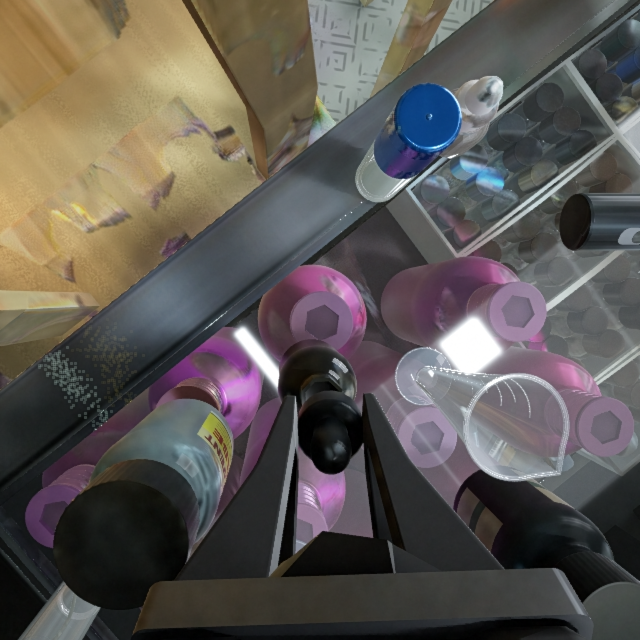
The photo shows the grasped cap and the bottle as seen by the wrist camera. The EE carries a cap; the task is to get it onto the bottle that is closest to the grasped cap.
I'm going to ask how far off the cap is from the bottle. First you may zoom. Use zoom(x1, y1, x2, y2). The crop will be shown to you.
zoom(260, 330, 390, 460)
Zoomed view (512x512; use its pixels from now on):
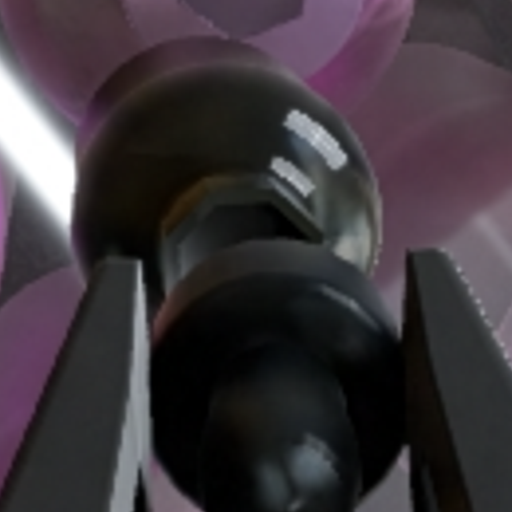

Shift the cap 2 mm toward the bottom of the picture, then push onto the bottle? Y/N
No. That move goes the wrong way. Swing the cap's back end 5° to the right and 4° toward the top of the picture, pivoting on its leading end. Shift the cap 2 mm toward the top of the picture. Then slide it straight on.
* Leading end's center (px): [275, 359]
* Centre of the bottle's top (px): [245, 268]
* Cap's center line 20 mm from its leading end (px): [278, 440]
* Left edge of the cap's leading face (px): [147, 358]
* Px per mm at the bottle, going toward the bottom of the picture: 9.9
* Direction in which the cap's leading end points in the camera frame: [0.01, -0.11, 0.99]
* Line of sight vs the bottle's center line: 12°
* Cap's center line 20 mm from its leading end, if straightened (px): [300, 423]
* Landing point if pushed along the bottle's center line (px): [247, 289]
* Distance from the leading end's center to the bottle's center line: 2 mm
